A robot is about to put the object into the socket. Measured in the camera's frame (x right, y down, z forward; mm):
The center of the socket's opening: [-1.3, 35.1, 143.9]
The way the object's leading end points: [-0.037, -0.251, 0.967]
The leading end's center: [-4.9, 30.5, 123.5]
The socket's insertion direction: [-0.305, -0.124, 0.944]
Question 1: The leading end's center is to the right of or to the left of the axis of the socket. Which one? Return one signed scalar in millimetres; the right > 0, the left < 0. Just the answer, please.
-9.5
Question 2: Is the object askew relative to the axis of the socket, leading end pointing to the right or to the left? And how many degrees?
right, 16°
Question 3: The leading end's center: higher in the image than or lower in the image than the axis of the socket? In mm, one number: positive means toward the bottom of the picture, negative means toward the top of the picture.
-7.1
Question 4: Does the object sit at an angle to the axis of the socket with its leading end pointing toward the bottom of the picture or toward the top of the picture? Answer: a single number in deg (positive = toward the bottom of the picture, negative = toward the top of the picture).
-7
